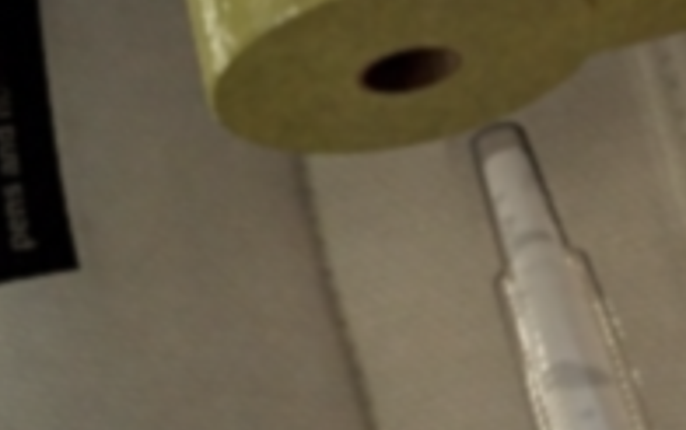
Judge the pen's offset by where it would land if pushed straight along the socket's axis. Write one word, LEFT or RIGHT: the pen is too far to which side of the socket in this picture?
RIGHT

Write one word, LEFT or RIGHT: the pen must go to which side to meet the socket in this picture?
LEFT

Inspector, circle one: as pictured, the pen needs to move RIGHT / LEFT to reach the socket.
Left

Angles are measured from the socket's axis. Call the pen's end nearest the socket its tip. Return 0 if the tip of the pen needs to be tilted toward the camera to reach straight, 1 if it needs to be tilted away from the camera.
0

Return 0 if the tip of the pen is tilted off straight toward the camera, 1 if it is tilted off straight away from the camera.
1

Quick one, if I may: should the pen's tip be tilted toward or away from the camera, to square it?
Toward

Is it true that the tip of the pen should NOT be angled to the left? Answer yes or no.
yes

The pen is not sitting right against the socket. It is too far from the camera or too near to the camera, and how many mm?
Too far from the camera, by 6.4 mm.

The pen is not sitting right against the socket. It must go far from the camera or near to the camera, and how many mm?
Near to the camera, by 6.4 mm.
